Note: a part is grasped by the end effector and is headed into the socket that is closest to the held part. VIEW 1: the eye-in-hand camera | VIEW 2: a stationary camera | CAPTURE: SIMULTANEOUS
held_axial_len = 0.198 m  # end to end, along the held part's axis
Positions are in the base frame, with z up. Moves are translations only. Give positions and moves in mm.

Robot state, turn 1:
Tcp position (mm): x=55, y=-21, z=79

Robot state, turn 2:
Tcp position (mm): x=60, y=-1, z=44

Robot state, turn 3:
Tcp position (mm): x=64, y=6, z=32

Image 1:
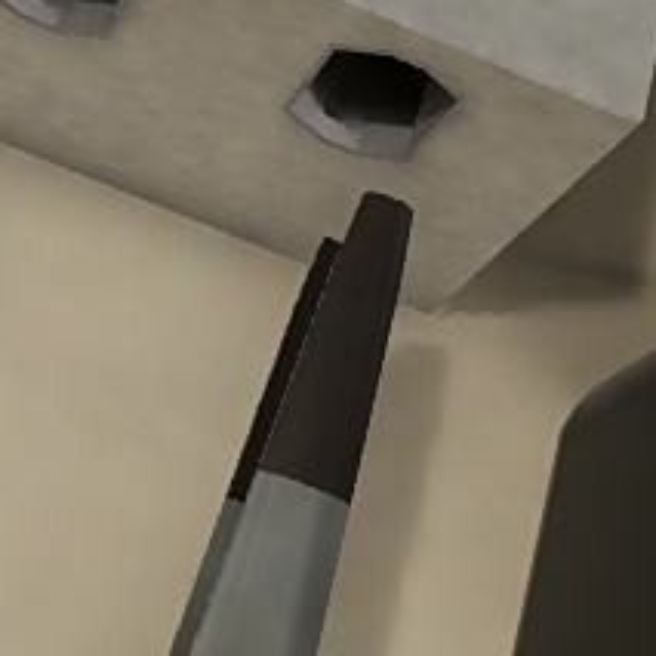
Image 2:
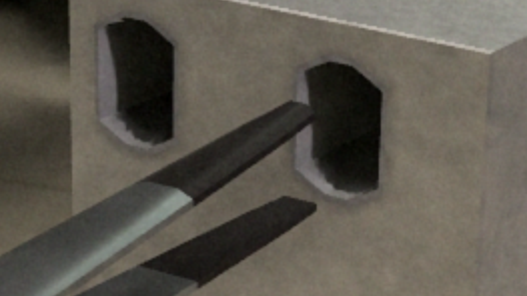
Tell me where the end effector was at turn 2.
x=60, y=-1, z=44
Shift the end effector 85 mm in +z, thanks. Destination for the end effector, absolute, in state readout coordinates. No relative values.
x=64, y=6, z=117
